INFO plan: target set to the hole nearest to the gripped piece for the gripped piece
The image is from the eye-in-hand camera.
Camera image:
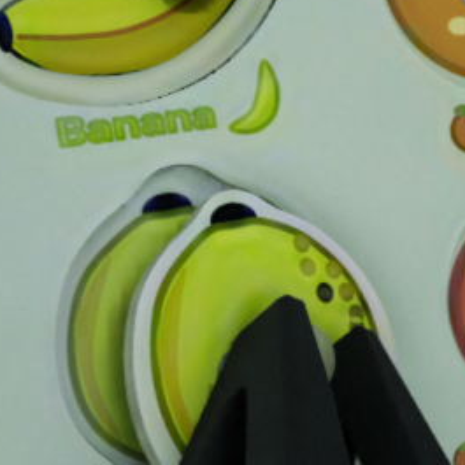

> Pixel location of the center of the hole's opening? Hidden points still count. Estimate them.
(206, 336)
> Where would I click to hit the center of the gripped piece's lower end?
(265, 367)
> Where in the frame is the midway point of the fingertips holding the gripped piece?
(306, 330)
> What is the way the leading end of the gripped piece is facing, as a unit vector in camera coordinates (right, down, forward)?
[-0.58, 0.28, 0.77]
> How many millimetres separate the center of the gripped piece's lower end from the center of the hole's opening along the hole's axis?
Hard to tell from nearly end-on: about 0 to 14 mm. A side view would help.
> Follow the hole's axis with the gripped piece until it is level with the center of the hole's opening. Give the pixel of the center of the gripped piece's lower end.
(249, 361)
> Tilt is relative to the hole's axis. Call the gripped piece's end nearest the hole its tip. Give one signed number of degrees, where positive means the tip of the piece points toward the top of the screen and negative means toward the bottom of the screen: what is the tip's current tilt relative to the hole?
-13
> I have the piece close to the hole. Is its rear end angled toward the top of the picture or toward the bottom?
Top
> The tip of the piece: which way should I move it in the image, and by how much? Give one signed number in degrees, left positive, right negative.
-15°
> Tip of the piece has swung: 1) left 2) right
1
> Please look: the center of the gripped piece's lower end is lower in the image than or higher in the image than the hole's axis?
Lower
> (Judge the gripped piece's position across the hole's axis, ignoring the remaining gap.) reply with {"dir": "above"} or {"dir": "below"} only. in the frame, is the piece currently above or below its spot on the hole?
{"dir": "below"}
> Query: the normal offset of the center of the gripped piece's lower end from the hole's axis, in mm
8.9 mm
